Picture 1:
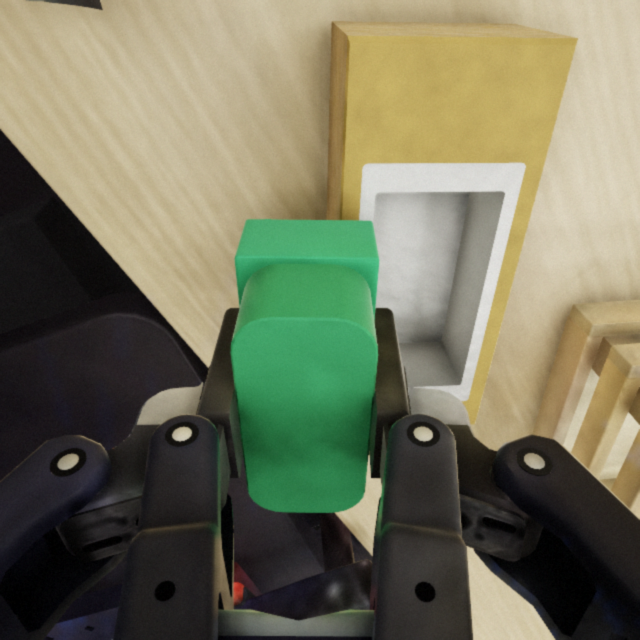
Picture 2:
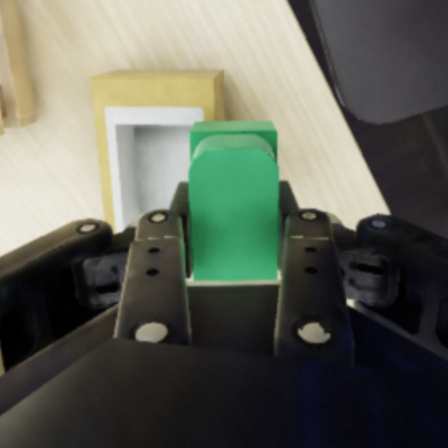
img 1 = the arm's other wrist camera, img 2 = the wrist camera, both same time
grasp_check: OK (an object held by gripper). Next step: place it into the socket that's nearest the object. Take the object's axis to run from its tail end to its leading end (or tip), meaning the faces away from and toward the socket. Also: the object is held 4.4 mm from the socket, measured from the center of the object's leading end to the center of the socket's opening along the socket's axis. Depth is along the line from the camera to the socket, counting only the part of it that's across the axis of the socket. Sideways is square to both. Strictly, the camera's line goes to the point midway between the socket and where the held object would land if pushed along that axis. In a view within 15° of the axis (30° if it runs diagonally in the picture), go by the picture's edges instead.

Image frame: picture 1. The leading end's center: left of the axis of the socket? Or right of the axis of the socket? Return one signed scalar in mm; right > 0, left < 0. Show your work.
Leading end at (309, 324), socket at (424, 301)
Gap along the axis ≈ 4.4 mm
Pushed straight in, it lands at (308, 315)
Its miss has a component of 114.7 px left
Scale that way ≈ 3.52 px/mm
Offset = 114.7 / 3.52 = 32.6 mm
Answer: -32.6
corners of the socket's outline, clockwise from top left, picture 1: (375, 192), (505, 191), (460, 385), (359, 389)
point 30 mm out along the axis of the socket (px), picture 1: (454, 369)
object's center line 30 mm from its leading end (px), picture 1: (306, 401)
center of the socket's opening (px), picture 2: (158, 199)
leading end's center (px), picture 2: (234, 196)
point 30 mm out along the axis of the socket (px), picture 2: (138, 230)
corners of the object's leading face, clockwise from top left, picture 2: (193, 121), (272, 120), (271, 265), (199, 266)
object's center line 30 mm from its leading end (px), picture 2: (234, 227)
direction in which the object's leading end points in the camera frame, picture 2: [-0.01, -0.25, 0.97]
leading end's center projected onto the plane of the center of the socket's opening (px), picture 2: (235, 192)
